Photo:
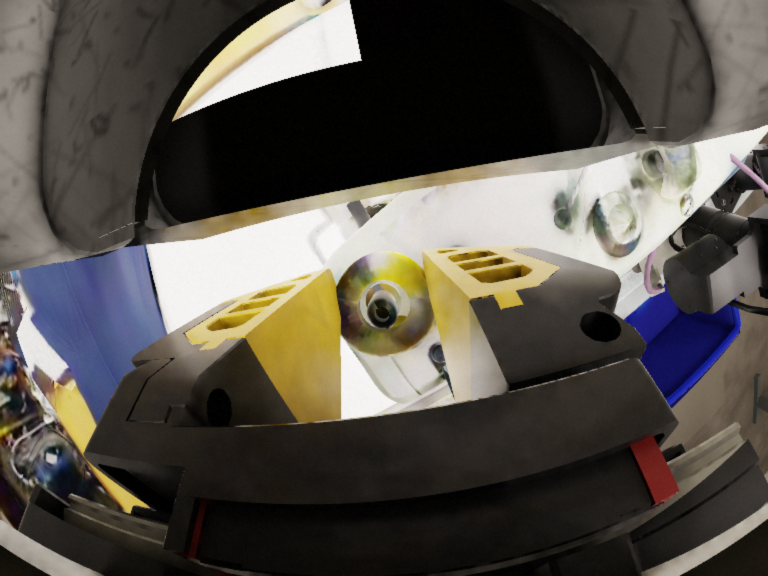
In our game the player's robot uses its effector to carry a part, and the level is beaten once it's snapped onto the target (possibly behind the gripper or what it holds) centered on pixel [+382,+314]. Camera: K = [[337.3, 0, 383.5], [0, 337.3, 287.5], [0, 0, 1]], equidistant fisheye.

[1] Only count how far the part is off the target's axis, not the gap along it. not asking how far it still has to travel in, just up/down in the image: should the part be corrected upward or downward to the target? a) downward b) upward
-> a
